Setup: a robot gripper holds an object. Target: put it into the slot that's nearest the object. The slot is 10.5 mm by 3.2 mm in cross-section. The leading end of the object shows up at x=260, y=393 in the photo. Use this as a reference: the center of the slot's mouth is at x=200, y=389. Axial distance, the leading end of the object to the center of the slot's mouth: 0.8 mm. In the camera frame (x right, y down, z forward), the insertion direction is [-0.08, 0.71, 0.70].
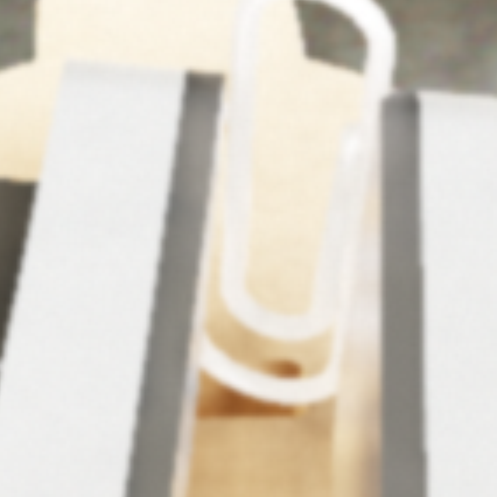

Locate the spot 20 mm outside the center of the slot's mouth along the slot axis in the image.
x=233, y=118
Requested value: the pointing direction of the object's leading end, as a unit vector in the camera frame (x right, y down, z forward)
[-0.06, 0.71, 0.70]
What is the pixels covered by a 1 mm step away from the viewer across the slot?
17.6
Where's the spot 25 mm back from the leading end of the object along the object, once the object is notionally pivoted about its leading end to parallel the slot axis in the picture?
x=313, y=40
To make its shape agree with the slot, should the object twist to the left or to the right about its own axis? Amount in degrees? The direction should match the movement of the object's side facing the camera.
right, 22°
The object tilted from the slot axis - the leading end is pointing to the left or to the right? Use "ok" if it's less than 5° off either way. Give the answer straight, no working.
ok
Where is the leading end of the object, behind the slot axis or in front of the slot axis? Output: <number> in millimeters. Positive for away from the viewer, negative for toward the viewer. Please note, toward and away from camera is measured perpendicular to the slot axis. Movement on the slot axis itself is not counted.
-0.3
